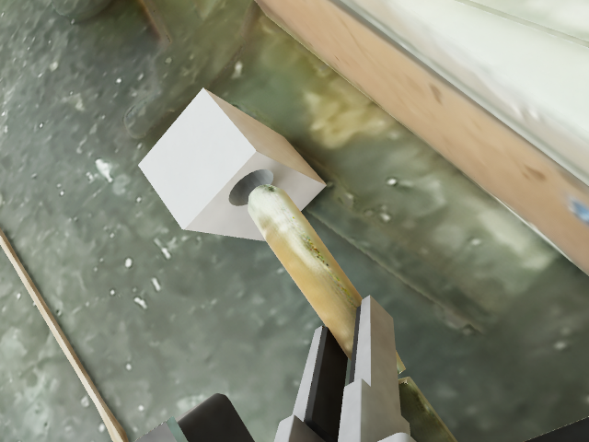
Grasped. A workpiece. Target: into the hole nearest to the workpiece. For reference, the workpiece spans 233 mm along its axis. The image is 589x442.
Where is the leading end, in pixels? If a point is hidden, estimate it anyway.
(260, 192)
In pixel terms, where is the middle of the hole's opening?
(251, 188)
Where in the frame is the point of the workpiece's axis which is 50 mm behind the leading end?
(322, 282)
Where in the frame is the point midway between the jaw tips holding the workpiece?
(352, 325)
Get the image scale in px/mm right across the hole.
2.3
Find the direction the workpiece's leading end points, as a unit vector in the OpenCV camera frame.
[-0.54, -0.75, 0.38]
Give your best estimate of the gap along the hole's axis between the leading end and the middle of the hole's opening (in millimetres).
3 mm
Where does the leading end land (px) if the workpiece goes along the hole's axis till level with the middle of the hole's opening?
(256, 187)
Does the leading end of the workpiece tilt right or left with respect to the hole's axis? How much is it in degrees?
right, 4 degrees
